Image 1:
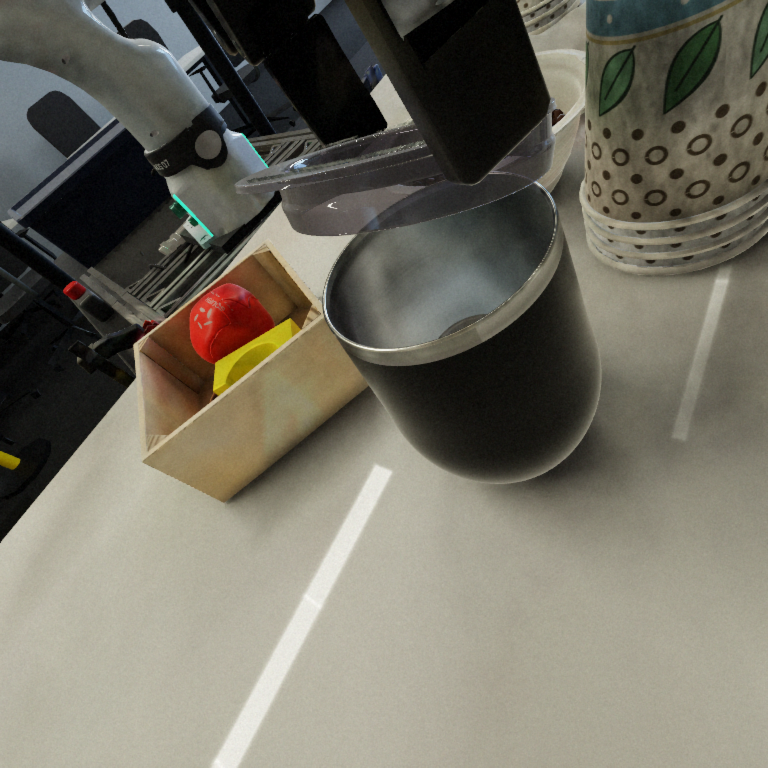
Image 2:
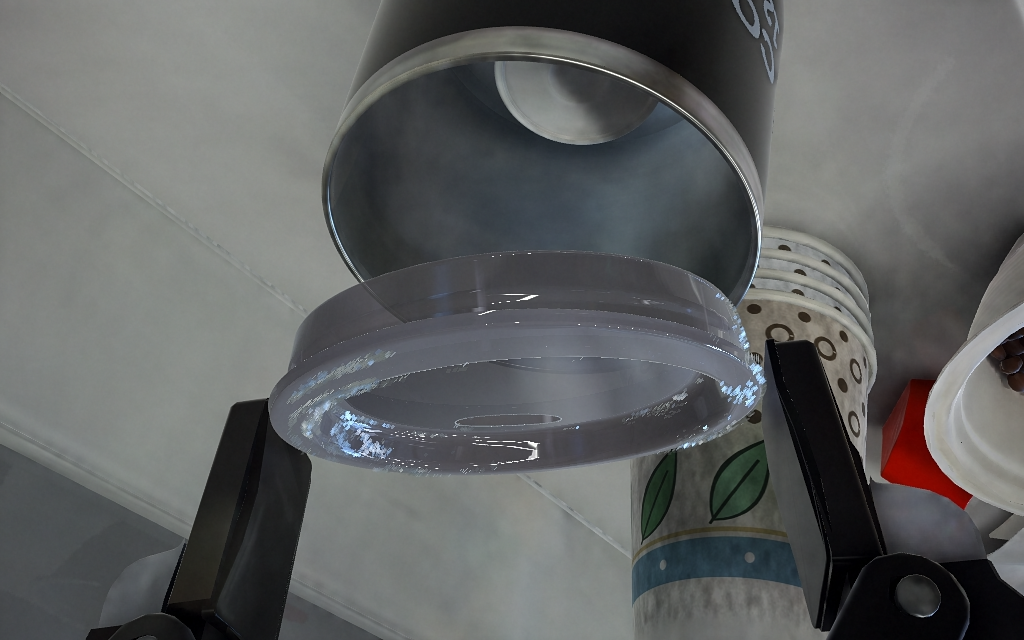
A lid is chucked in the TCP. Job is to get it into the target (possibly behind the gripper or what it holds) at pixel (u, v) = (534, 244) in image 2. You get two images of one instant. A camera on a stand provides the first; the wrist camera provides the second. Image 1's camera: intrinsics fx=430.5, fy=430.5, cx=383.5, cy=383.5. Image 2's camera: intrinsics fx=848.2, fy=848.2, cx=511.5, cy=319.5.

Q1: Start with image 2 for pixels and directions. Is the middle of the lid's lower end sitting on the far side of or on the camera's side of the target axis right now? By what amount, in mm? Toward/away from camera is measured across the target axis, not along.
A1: Far side, 4.0 mm

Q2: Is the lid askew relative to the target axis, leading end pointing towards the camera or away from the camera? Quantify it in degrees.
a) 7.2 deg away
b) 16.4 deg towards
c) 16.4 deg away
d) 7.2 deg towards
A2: b

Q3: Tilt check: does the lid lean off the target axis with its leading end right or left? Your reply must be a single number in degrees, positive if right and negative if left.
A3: -15.0

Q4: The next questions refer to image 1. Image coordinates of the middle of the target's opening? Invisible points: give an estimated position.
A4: (426, 252)

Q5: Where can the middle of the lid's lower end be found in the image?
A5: (413, 193)

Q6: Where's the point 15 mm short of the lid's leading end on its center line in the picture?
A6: (403, 134)

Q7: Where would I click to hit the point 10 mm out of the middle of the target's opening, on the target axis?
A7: (414, 227)

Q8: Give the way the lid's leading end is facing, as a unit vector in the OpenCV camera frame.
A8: [0.22, 0.81, 0.54]

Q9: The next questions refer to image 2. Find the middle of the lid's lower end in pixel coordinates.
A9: (516, 342)

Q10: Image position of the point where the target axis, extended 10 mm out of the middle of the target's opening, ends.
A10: (525, 285)

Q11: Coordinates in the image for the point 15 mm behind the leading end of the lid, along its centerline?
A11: (522, 428)

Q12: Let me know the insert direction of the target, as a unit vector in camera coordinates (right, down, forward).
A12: [0.17, -0.77, 0.62]

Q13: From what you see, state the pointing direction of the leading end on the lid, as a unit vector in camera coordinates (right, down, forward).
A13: [-0.06, -0.93, 0.36]

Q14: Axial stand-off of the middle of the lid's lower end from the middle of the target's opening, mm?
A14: 19.4 mm

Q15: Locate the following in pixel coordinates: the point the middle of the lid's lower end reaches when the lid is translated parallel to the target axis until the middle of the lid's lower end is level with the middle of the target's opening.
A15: (534, 259)

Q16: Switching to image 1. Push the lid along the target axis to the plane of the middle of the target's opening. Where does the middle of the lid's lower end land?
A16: (437, 245)
